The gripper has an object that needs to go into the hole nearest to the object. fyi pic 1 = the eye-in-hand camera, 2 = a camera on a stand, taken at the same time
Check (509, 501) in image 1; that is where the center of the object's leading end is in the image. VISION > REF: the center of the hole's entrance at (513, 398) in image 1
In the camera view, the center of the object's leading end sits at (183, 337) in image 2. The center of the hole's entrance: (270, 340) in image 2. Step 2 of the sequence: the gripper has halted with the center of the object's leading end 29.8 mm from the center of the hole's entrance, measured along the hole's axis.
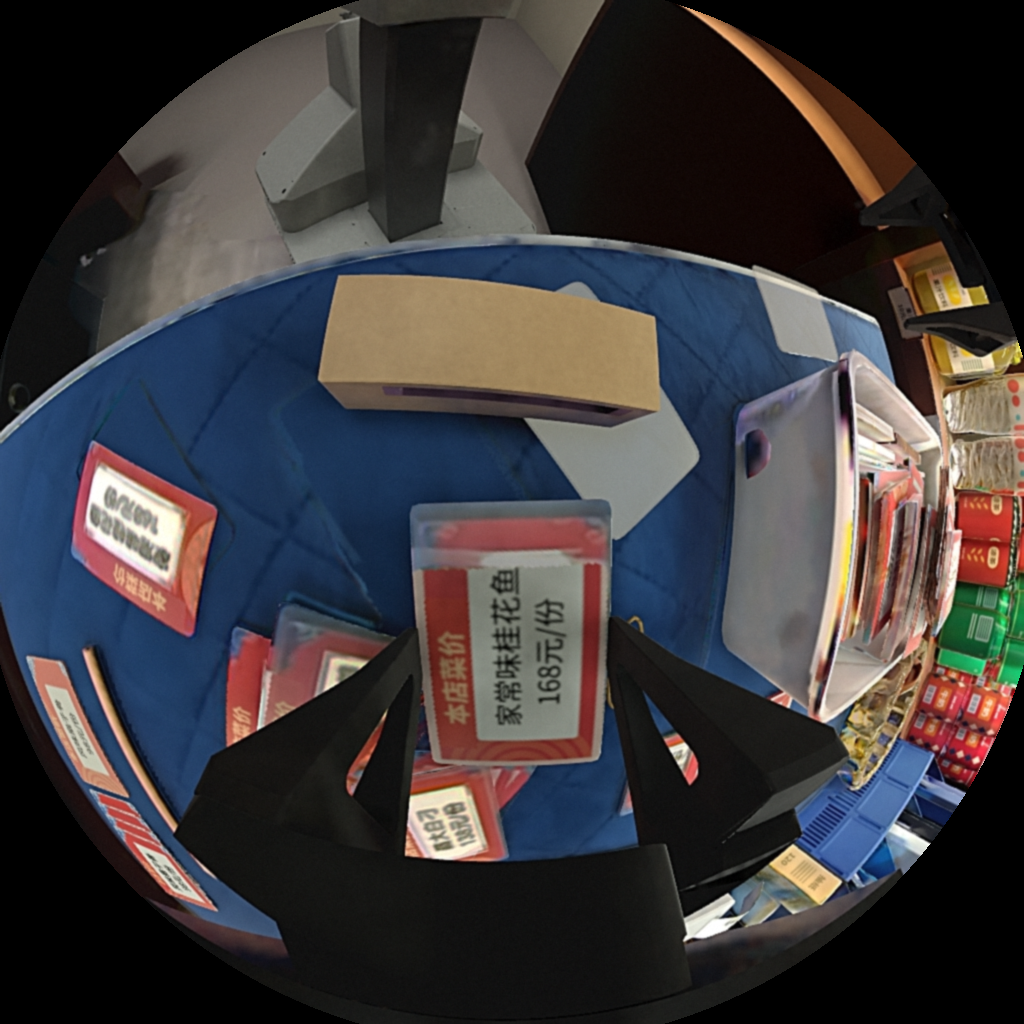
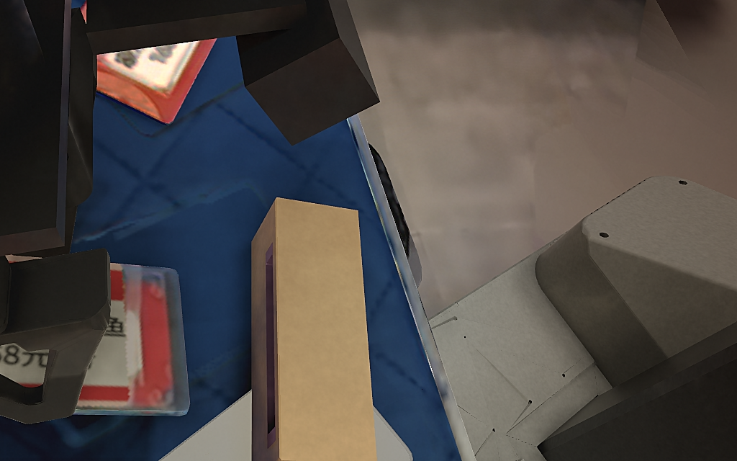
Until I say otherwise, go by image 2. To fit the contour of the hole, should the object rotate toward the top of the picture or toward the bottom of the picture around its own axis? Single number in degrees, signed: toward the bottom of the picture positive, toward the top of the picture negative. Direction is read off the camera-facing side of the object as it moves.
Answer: 13
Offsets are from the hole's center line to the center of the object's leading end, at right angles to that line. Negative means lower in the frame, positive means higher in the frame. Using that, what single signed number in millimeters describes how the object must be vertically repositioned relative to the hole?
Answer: +2.1 mm
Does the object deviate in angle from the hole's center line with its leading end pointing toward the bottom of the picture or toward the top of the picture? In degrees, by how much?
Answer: Up, 2°
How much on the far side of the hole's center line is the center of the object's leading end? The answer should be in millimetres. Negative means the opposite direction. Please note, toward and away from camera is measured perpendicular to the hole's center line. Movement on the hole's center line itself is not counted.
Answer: 2.5
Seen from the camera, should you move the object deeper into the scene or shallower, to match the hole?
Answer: Shallower
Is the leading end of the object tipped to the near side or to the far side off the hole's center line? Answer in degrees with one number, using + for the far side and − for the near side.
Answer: 3
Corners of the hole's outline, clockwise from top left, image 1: (399, 387), (619, 408), (607, 413), (401, 395)
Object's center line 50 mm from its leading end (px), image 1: (513, 660)
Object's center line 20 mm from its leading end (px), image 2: (123, 334)
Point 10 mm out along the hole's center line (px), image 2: (242, 337)
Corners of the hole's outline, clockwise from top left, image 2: (272, 253), (275, 426), (267, 434), (266, 264)
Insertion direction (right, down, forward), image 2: [0.92, 0.14, 0.36]
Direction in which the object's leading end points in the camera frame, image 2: [0.91, 0.11, 0.41]
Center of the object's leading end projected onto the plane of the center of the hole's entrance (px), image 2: (267, 345)
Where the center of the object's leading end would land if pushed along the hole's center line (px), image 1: (513, 401)
